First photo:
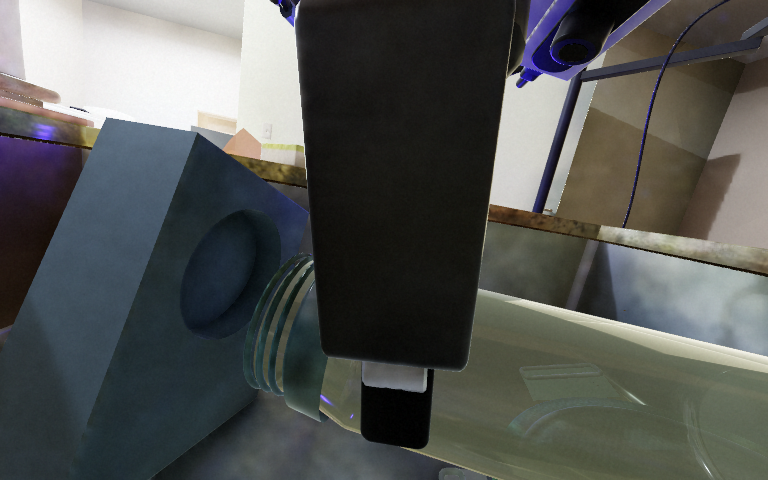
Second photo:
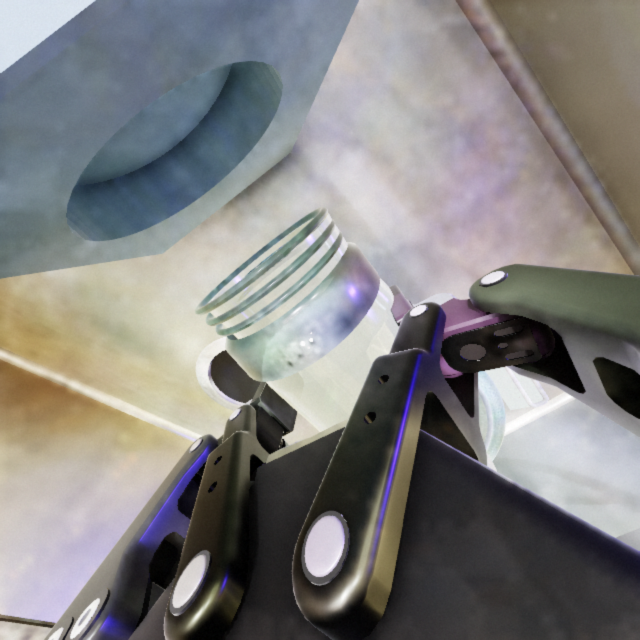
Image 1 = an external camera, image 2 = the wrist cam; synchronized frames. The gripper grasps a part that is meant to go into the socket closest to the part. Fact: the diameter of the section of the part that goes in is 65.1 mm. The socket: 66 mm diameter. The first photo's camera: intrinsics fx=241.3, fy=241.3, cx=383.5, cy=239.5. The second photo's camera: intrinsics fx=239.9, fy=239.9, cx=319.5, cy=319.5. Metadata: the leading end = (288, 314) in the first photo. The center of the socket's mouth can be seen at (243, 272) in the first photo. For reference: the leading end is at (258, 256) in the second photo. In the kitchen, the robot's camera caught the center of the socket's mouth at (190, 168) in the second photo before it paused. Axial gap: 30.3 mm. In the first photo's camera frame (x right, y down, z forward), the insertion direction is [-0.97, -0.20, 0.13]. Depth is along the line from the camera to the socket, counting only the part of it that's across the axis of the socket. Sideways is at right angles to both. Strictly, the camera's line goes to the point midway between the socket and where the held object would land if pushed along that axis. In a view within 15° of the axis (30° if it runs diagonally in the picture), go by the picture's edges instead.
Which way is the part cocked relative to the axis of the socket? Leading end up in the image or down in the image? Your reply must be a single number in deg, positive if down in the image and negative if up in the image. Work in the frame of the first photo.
0

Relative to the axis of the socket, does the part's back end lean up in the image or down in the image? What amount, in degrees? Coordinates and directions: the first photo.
0 degrees

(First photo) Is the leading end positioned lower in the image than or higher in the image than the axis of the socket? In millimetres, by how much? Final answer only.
14.0 mm lower

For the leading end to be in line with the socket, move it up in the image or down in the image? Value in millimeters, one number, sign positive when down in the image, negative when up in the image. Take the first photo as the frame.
-14.0

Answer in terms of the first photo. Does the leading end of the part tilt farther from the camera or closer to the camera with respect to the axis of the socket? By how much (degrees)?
0 degrees

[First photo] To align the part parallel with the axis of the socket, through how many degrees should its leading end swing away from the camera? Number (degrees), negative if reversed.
0
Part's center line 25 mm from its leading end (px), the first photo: (337, 328)
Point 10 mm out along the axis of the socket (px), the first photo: (260, 276)
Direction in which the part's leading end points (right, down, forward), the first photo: [-0.97, -0.21, 0.13]
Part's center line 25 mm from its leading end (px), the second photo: (297, 303)
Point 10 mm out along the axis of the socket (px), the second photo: (216, 200)
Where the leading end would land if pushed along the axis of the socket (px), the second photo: (197, 181)
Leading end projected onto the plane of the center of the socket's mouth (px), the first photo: (233, 300)

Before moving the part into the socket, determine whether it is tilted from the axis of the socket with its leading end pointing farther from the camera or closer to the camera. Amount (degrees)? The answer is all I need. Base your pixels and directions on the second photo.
0 degrees

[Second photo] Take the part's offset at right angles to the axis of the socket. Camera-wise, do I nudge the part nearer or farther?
nearer
